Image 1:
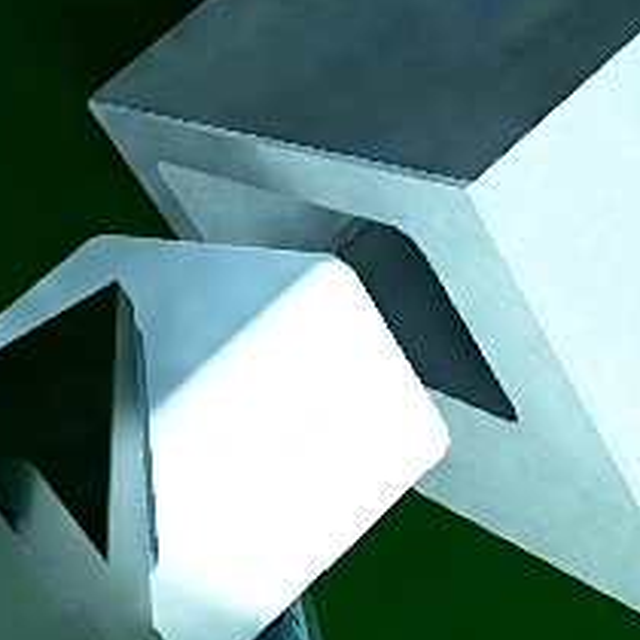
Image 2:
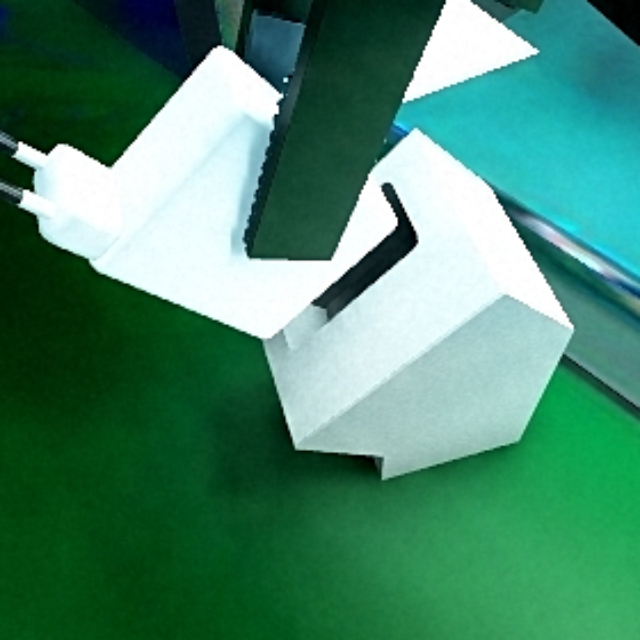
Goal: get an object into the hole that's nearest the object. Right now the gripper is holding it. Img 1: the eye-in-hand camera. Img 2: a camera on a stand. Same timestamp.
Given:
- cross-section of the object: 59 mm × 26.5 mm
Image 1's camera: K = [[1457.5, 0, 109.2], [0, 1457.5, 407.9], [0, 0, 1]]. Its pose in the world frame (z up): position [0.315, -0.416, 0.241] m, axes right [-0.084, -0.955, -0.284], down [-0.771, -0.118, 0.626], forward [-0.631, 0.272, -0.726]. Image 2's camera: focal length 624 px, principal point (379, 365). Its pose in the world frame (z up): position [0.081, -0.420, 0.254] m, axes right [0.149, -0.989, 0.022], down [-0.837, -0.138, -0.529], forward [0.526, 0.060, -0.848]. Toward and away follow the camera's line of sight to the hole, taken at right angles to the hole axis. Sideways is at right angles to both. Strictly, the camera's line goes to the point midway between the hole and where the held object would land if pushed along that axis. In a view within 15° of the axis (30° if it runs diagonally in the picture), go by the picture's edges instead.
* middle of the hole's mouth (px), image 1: (317, 278)
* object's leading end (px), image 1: (262, 320)
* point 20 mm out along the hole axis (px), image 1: (195, 387)
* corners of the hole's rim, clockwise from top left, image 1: (149, 158), (411, 230), (527, 430), (252, 311)
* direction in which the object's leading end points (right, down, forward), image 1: [0.73, -0.64, 0.25]
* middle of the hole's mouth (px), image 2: (338, 269)
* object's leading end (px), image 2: (319, 259)
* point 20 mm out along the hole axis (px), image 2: (294, 250)
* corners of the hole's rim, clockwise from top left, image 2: (270, 290), (389, 177), (421, 242), (291, 354)
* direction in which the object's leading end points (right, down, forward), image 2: [0.57, 0.26, 0.78]
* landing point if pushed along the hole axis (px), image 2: (337, 267)
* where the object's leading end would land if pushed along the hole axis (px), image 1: (313, 273)
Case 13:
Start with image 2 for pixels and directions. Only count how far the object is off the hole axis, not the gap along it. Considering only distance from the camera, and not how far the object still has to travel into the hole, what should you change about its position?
Move it closer to the camera
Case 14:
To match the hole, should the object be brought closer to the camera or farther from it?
Closer
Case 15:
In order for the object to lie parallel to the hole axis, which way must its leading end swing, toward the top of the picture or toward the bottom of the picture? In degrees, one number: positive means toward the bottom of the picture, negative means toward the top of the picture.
-6.3
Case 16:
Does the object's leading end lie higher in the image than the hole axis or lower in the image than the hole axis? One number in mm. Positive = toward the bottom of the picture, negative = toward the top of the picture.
-0.4
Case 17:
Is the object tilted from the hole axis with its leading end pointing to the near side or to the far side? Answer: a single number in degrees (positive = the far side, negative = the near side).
+0.8
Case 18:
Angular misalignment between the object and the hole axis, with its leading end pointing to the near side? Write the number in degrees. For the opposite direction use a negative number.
-0.8
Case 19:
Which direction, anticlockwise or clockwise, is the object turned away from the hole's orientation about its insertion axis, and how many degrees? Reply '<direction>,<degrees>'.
anticlockwise,4.5
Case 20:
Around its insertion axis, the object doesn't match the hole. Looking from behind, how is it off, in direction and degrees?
Counter-clockwise by 4.5°
